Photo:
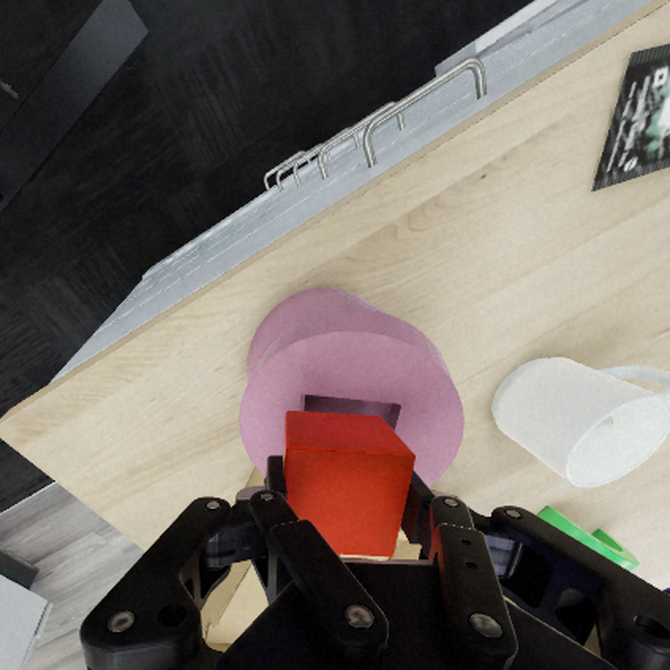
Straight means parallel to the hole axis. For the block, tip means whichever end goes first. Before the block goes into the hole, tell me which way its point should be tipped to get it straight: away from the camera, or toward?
Toward

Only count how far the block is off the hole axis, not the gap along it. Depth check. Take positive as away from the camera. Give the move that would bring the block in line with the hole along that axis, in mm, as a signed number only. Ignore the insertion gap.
-2

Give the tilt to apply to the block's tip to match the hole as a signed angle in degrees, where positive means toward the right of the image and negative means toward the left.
+10°

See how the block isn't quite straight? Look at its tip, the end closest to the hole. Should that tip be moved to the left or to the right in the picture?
Right

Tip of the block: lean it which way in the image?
Right

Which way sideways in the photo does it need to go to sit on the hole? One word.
right
